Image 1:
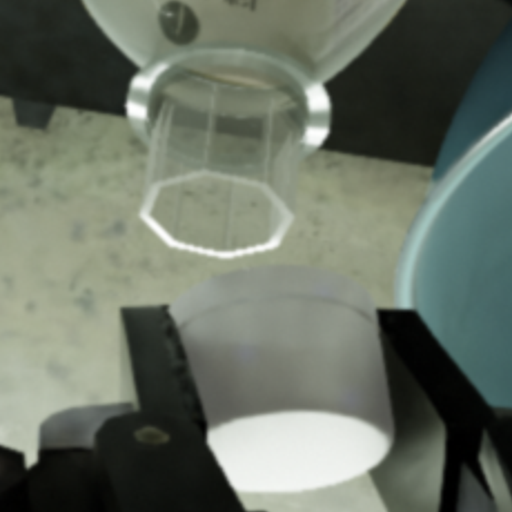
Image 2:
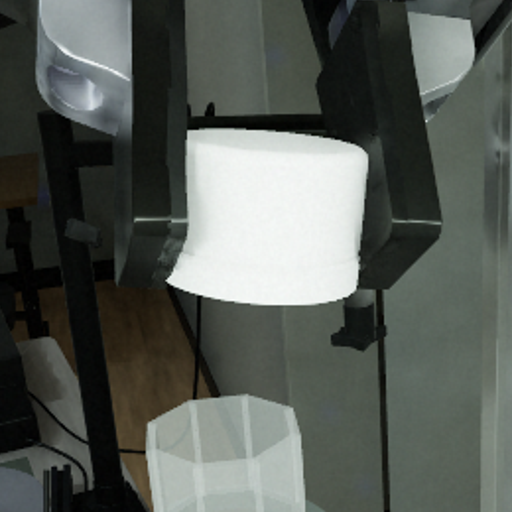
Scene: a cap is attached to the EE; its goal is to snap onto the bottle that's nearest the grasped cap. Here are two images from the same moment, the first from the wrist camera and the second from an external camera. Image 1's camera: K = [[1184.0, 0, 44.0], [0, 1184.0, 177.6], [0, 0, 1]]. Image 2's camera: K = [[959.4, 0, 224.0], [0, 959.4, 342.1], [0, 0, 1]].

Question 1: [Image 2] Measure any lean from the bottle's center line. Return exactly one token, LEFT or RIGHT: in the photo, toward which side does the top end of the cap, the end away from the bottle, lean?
RIGHT

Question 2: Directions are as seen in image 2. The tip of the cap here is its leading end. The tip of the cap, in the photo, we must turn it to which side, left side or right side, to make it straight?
right

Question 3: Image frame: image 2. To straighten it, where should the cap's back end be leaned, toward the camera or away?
It should be leaned toward the camera.

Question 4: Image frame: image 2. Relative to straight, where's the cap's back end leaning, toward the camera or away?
It's leaning away from the camera.

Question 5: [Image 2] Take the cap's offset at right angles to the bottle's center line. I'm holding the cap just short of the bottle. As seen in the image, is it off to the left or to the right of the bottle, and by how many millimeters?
To the right, 7 mm

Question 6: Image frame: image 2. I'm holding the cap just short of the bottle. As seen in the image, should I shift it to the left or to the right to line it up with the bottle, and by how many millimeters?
To the left, 7 mm

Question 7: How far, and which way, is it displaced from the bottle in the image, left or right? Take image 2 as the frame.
7 mm right

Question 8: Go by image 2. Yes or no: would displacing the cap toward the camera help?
Yes

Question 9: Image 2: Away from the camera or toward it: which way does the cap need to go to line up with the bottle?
toward
